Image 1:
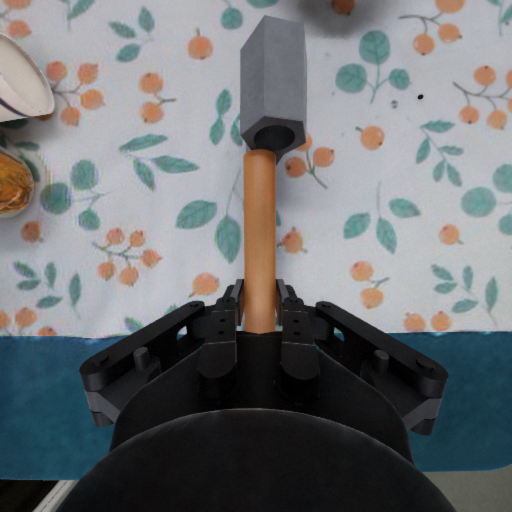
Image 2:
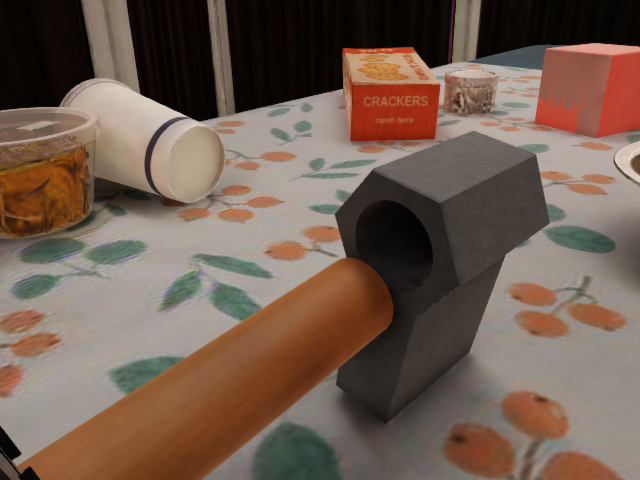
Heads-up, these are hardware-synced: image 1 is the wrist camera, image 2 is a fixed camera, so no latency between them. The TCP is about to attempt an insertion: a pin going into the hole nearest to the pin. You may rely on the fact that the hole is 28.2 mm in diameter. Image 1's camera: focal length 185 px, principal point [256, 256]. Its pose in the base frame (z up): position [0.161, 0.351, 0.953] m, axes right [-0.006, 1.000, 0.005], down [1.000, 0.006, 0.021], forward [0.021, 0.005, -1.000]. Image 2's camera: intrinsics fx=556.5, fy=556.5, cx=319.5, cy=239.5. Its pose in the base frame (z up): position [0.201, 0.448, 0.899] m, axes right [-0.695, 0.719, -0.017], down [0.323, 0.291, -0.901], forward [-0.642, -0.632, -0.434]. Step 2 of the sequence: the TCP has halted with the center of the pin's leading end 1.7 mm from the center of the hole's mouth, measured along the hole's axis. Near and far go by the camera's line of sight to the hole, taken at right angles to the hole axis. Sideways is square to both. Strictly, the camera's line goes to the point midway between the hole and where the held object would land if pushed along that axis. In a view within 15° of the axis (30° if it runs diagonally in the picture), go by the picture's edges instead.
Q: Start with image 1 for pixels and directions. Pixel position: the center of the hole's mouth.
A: [274, 139]
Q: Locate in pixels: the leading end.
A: [259, 156]
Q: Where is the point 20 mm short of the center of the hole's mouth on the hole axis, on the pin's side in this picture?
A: [274, 169]
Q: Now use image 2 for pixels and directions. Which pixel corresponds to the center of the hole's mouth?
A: [392, 247]
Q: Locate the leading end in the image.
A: [361, 294]
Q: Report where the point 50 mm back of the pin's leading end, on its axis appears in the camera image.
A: [236, 385]
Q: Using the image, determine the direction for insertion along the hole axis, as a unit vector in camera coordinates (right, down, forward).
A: [0.70, -0.32, 0.64]
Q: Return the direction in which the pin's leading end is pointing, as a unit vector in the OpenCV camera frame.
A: [0.68, -0.41, 0.61]
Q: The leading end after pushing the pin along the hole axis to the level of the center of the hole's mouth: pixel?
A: [365, 291]
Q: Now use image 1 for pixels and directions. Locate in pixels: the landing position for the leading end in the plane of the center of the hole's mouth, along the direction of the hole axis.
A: [259, 154]
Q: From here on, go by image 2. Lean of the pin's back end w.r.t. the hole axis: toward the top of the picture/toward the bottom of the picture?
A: Down
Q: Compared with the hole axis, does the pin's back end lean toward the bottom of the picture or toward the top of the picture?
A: Down
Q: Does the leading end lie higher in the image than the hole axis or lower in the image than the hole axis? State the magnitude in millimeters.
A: Lower, 7.6 mm
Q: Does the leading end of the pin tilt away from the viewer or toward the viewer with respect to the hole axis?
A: Toward
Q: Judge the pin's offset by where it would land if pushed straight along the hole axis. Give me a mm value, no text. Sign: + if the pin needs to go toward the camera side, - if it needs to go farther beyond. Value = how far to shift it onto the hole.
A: 19.5
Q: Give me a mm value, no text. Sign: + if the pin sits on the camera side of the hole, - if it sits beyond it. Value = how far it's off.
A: -19.5
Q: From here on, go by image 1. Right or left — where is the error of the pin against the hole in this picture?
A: Left
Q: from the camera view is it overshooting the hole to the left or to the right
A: to the left
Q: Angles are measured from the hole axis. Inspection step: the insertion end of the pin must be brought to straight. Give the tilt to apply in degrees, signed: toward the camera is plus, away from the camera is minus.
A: -5.2°
